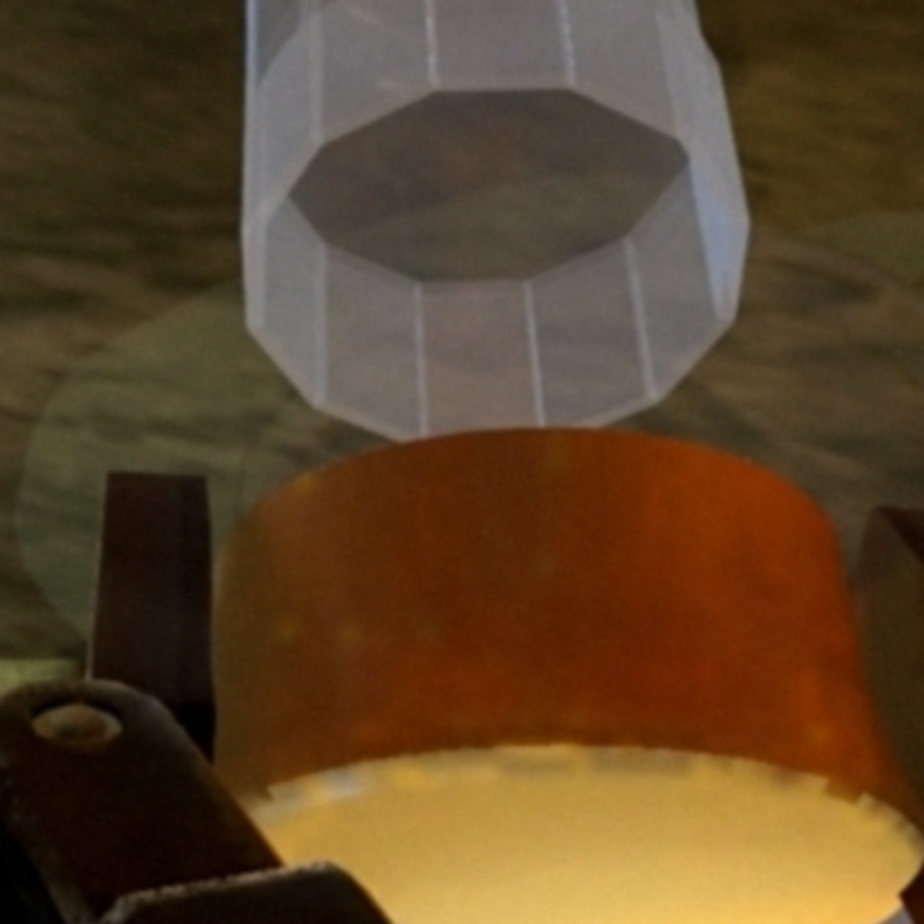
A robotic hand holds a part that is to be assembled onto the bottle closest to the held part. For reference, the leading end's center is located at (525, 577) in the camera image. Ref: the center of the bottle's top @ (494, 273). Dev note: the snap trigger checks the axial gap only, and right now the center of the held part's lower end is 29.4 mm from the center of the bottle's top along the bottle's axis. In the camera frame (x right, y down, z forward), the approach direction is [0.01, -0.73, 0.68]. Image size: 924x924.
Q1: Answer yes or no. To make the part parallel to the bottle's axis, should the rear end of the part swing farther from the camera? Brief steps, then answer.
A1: Leading end at (525, 577)
20 mm back along its center line: (536, 839)
If it were straight, that would be at (544, 803)
The difference has a component of 44.3 px farther from the camera
At about 8.53 px/mm, that's 44.3 / 8.53 = 5.2 mm
Its rear end leans asin(5.2 / 20) = 15° that way, so its leading end points closer to the camera
So: no
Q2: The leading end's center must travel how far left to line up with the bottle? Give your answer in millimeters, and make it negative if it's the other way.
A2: 0.4
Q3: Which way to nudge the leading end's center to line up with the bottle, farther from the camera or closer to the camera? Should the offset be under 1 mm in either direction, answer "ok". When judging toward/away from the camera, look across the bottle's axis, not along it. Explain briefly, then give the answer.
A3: Leading end at (525, 577), bottle at (494, 273)
Gap along the axis ≈ 29.4 mm
Pushed straight on, it lands at (501, 305)
Its miss has a component of 31.9 px farther from the camera
Scale that way ≈ 9.21 px/mm
Offset = 31.9 / 9.21 = 3.5 mm
So: closer
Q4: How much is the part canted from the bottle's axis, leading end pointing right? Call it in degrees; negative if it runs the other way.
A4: 2
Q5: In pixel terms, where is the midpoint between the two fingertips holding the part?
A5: (517, 597)
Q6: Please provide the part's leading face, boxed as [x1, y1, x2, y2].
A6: [216, 424, 839, 699]
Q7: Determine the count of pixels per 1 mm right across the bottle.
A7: 12.5
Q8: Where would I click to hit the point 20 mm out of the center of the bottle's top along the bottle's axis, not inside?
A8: (509, 452)
